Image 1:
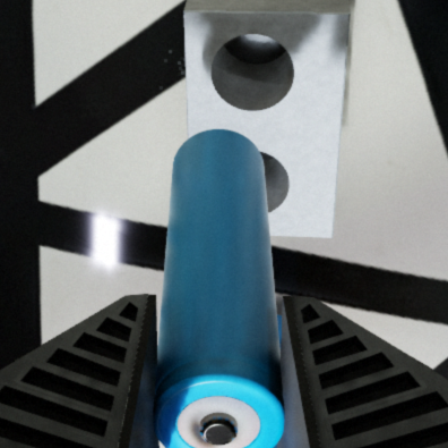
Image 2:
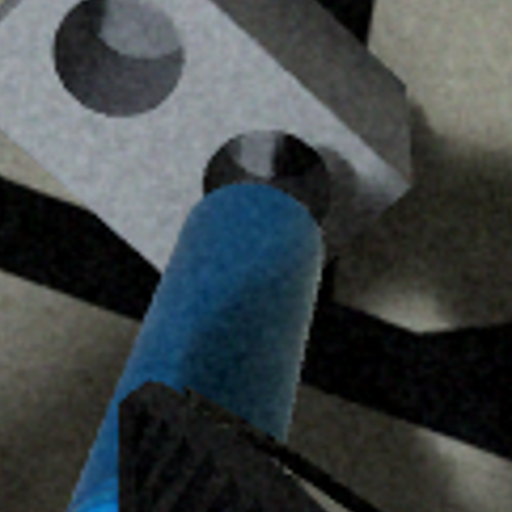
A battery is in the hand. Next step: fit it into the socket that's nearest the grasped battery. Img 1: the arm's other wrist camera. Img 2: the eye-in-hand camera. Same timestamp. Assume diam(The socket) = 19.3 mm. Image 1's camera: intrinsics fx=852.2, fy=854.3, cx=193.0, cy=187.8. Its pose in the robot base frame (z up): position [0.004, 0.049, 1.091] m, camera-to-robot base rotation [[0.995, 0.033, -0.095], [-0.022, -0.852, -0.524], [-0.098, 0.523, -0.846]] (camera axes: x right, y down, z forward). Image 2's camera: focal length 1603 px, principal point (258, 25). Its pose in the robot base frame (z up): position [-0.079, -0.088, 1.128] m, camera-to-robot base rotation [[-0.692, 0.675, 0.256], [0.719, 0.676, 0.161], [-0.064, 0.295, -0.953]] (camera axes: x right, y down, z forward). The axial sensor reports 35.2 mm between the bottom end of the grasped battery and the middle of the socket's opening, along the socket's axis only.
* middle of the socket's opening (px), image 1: (252, 73)
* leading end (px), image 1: (218, 167)
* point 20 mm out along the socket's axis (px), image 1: (248, 112)
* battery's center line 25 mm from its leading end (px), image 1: (218, 241)
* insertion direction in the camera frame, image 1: [0.10, -0.52, 0.85]
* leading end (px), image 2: (252, 246)
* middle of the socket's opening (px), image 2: (266, 190)
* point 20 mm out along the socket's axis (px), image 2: (258, 247)
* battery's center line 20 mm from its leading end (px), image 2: (227, 325)
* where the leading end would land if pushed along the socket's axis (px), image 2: (268, 144)
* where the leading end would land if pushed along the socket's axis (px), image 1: (229, 92)
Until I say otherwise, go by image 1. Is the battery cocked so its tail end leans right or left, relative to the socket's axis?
right
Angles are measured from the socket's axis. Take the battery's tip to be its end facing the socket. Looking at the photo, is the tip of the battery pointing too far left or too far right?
It's pointing too far left.
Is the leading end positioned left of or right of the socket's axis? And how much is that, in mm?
4.8 mm left
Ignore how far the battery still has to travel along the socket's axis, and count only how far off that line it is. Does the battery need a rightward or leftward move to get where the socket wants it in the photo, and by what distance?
Rightward, 4.8 mm
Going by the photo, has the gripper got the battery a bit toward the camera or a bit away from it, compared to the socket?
A bit away from the camera, 5.4 mm.
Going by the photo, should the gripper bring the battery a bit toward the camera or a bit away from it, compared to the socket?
A bit toward the camera, 5.4 mm.
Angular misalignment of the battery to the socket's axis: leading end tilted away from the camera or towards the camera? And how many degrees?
1° towards
